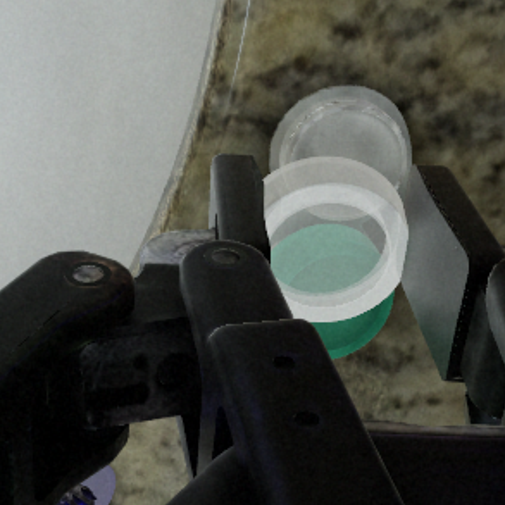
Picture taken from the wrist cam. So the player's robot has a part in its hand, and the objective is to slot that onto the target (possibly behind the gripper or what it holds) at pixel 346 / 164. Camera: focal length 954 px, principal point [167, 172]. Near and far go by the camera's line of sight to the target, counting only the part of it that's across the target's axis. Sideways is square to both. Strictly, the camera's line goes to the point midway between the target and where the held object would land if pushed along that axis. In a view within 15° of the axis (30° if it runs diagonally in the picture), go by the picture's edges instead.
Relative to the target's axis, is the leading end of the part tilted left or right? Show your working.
Leading end at [320, 231]
10 mm back along its center line: [327, 260]
If it were straight, that would be at [333, 255]
The difference has a component of 7.1 px left
At about 5.63 px/mm, that's 7.1 / 5.63 = 1.3 mm
Its tail end leans asin(1.3 / 10) = 7° that way, so its leading end points right
Answer: Right
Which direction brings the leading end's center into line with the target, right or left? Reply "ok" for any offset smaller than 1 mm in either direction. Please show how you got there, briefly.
Leading end at [320, 231], target at [346, 164]
Gap along the axis ≈ 28.7 mm
Pushed straight on, it lands at [289, 173]
Its miss has a component of 53.1 px left
Scale that way ≈ 4.68 px/mm
Offset = 53.1 / 4.68 = 11.3 mm
Answer: Right
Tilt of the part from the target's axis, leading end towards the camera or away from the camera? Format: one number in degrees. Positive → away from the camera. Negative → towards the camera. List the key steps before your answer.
Leading end at [320, 231]
10 mm back along its center line: [327, 260]
If it were straight, that would be at [333, 255]
The difference has a component of 1.5 px away from the camera
At about 4.87 px/mm, that's 1.5 / 4.87 = 0.3 mm
Its tail end leans asin(0.3 / 10) = 2° that way, so its leading end points towards the camera
Answer: -2
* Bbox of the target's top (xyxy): [284, 105, 407, 221]
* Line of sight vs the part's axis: 32°
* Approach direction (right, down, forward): [-0.08, -0.38, 0.92]
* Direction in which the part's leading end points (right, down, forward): [0.01, -0.46, 0.89]
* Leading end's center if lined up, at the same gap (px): [385, 221]
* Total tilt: 7°
